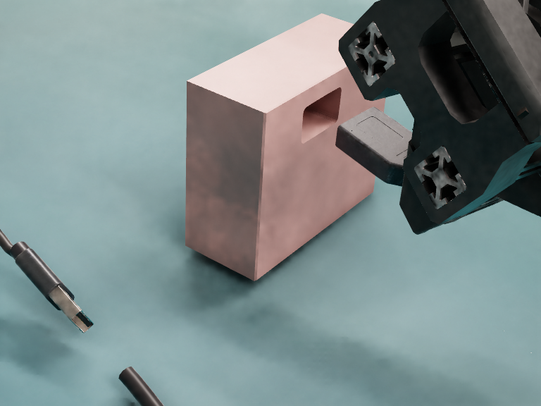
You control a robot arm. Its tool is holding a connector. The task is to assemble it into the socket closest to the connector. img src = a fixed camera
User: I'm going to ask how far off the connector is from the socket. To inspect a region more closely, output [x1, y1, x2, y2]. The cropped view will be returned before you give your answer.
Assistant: [250, 40, 440, 230]
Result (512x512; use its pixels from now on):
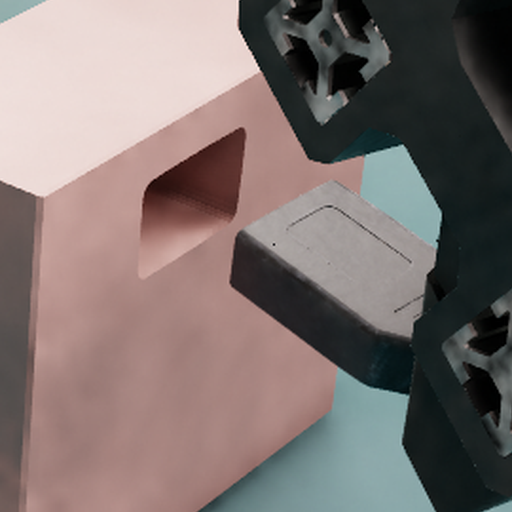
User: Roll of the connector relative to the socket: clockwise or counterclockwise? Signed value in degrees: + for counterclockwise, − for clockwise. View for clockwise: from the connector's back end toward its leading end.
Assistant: 7
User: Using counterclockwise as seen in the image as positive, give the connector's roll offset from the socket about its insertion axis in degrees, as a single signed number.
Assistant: 7
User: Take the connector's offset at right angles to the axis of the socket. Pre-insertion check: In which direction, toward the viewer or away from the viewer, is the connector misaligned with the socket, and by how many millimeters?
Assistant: Toward the viewer, 3.0 mm
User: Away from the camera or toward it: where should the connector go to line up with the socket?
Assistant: Away from it
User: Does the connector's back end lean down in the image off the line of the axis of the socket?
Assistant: Yes
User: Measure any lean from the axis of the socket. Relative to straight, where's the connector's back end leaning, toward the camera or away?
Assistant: It's leaning toward the camera.
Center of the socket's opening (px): [192, 202]
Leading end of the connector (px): [280, 230]
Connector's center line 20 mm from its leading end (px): [401, 318]
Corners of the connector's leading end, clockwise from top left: [232, 229], [335, 173], [325, 232], [224, 289]
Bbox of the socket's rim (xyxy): [135, 121, 247, 284]
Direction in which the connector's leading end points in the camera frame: [-0.66, -0.55, 0.51]
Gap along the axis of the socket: 14.2 mm
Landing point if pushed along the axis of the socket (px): [183, 192]
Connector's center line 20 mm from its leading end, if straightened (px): [423, 288]
